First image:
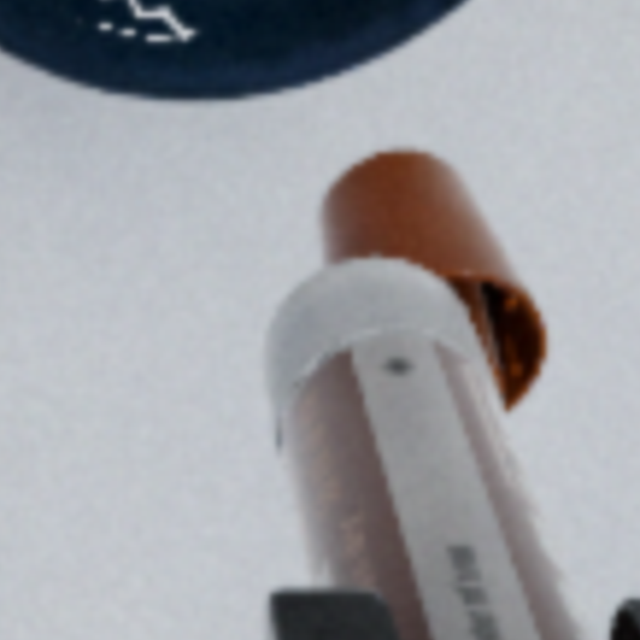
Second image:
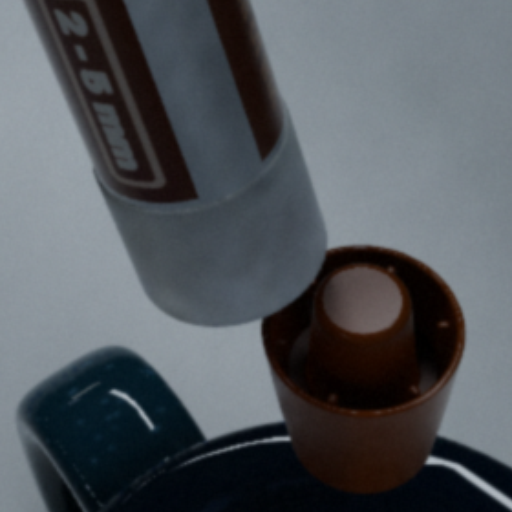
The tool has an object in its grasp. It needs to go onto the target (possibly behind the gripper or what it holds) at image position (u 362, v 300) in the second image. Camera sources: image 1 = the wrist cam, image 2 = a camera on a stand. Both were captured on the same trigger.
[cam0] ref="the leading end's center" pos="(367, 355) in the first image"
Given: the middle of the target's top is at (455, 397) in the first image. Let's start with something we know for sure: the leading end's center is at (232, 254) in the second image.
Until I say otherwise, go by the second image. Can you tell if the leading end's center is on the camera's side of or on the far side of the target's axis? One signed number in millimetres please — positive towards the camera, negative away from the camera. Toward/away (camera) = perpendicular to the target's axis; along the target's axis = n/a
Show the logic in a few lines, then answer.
The second image: leading end at (232, 254), target at (362, 300)
The first image: leading end at (367, 355), target at (455, 397)
Let g be the gap along the axis, d the offset away from the second image's camera, and s the offset to the right in the second image
s ≈ -11.6 mm
In the second image it looks 4.0 mm out along the axis: 0.48 g + 0.87 d + 0.06 s = 4.0
In the first image it looks -5.6 mm out along the axis: 0.64 g - 0.54 d + 0.55 s = -5.6
Solving: g = 3.9 mm, d = 3.2 mm
So: -3.2

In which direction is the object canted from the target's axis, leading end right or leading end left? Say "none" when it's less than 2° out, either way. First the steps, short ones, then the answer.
Leading end at (232, 254)
20 mm back along its center line: (177, 107)
If it were straight, that would be at (219, 137)
The difference has a component of 42.3 px left
At about 11.79 px/mm, that's 42.3 / 11.79 = 3.6 mm
Its rear end leans asin(3.6 / 20) = 10° that way, so its leading end points right
So: Right

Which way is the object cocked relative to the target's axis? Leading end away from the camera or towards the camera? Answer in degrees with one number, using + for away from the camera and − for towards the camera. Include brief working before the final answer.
Leading end at (232, 254)
20 mm back along its center line: (177, 107)
If it were straight, that would be at (219, 137)
The difference has a component of 36.8 px away from the camera
At about 9.51 px/mm, that's 36.8 / 9.51 = 3.9 mm
Its rear end leans asin(3.9 / 20) = 11° that way, so its leading end points towards the camera
So: -11
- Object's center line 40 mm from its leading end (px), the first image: (433, 571)
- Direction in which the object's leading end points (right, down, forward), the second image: [0.40, 0.67, 0.63]
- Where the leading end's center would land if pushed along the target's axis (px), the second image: (234, 274)
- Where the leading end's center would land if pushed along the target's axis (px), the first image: (360, 328)
